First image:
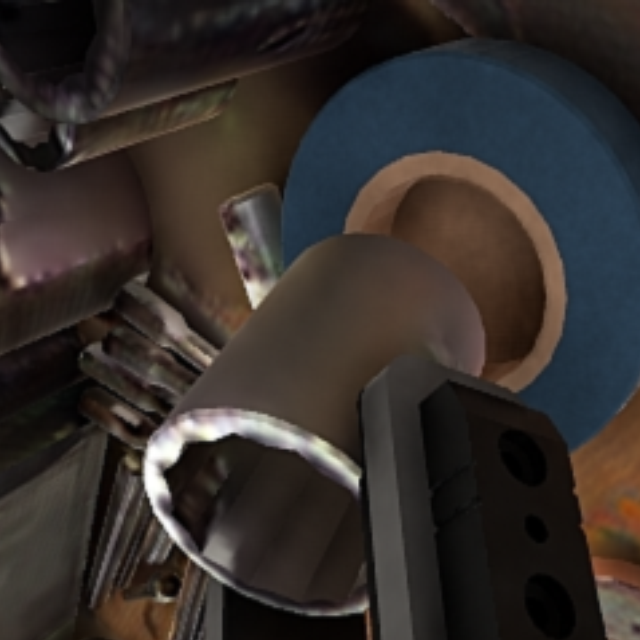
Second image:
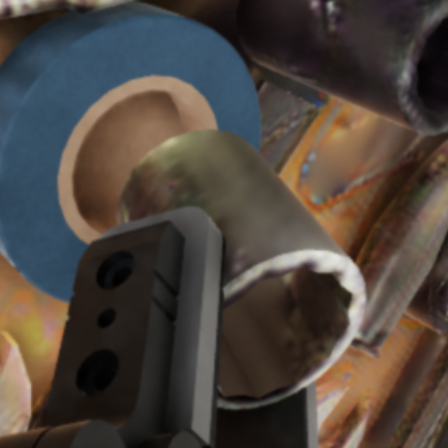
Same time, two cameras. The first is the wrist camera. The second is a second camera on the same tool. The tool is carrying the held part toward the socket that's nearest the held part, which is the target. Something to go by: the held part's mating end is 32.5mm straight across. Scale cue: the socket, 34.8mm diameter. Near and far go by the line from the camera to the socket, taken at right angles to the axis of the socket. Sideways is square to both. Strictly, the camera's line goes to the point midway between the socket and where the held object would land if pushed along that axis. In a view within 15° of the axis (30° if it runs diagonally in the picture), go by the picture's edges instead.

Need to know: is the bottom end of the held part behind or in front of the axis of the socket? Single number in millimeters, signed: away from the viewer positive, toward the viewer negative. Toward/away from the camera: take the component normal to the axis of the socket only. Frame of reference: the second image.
-1
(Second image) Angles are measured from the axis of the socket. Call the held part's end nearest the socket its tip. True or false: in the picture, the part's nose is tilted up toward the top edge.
True
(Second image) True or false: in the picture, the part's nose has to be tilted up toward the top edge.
False
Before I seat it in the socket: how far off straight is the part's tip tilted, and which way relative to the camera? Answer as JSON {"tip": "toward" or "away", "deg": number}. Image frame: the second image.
{"tip": "away", "deg": 4}
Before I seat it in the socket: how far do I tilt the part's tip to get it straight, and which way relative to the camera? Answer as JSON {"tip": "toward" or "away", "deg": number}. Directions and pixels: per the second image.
{"tip": "toward", "deg": 4}
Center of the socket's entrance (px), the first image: x=445, y=287
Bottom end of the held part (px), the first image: x=379, y=333
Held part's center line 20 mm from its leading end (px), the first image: x=331, y=418
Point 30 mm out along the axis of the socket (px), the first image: x=340, y=357
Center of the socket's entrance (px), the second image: x=144, y=165
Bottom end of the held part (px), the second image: x=192, y=197
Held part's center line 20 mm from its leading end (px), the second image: x=231, y=258
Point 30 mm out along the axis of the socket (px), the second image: x=225, y=217
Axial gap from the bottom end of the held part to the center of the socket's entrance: 19 mm
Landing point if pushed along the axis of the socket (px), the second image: x=142, y=165
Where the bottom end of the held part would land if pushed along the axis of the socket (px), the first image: x=444, y=290
